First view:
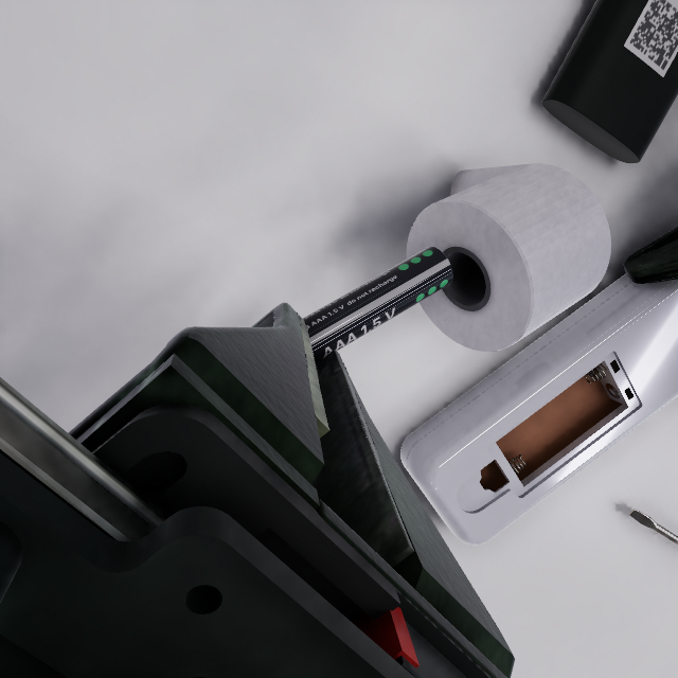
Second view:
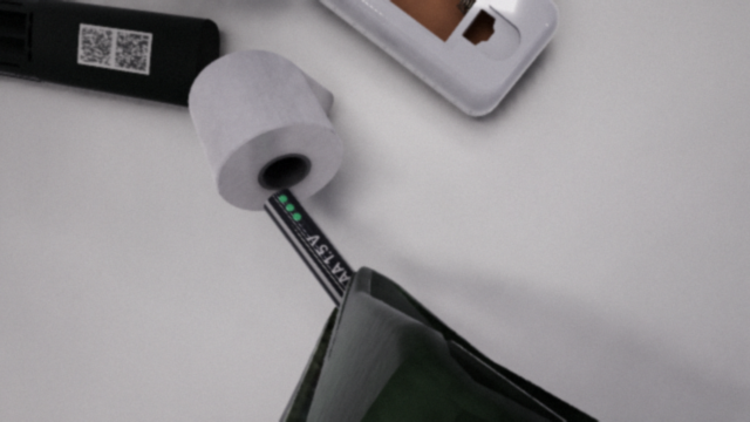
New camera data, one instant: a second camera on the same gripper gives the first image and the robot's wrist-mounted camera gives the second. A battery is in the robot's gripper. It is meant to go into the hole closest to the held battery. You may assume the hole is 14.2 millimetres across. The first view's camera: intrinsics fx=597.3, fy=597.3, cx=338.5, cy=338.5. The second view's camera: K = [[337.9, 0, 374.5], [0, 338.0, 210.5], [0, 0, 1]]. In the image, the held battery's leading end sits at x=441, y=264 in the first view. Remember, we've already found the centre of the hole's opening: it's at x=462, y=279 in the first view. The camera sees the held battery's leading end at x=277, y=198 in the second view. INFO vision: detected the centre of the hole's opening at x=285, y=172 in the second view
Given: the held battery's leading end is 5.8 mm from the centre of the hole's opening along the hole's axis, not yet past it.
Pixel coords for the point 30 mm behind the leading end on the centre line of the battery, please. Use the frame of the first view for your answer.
x=337, y=324
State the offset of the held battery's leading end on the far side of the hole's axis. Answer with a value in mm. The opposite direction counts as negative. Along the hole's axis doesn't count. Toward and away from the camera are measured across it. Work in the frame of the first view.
-2.1
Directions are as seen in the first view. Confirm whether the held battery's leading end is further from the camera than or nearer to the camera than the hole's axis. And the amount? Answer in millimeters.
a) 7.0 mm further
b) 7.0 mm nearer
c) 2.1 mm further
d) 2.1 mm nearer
d
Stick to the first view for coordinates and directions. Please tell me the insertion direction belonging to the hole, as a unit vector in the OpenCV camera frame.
[0.77, -0.41, 0.50]
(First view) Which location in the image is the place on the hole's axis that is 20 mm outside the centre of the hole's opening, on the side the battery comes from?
x=405, y=310
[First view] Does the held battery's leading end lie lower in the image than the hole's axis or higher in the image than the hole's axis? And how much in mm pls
Higher, 5.8 mm
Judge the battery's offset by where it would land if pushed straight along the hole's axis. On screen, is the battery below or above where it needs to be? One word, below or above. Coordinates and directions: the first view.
above
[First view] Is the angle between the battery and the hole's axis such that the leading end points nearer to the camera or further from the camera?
Nearer
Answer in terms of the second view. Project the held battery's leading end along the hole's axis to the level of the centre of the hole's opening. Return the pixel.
x=270, y=184
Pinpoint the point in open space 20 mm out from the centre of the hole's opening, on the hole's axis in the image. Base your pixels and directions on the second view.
x=309, y=224
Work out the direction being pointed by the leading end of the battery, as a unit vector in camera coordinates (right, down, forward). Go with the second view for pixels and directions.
[-0.63, -0.75, 0.21]
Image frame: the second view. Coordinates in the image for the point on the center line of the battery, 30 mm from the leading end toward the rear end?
x=335, y=275
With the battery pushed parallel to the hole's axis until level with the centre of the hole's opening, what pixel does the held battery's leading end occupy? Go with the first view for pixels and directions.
x=457, y=256
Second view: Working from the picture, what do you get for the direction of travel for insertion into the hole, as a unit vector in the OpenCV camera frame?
[-0.46, -0.80, 0.40]
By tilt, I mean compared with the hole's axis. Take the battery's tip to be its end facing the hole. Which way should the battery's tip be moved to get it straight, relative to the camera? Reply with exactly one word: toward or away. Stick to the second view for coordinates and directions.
away
